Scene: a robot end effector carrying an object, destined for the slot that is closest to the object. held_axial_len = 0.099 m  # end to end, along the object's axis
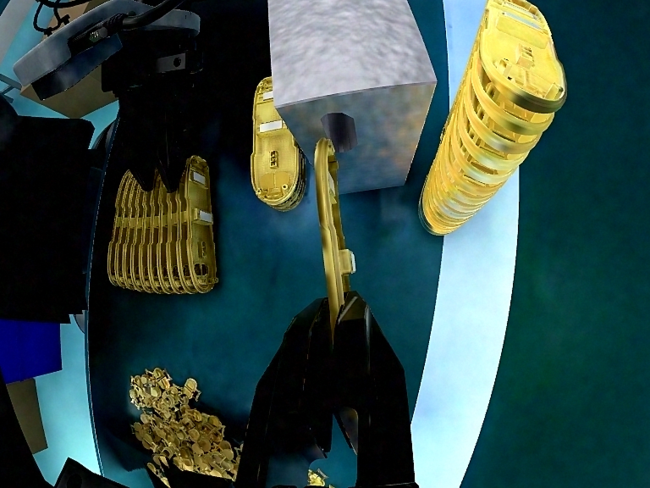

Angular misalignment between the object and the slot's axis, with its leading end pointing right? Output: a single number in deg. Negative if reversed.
0

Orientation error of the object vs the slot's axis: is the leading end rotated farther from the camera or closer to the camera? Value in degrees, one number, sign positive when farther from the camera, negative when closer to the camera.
-1

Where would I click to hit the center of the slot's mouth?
(341, 134)

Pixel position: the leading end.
(325, 143)

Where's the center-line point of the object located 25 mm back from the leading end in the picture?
(333, 205)

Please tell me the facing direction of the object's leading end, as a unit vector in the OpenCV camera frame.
[-0.11, -0.99, 0.09]

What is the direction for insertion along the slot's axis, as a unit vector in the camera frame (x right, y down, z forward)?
[-0.12, -0.99, 0.10]

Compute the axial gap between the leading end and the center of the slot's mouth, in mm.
2

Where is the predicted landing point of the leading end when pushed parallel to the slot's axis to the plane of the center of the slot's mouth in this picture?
(324, 138)
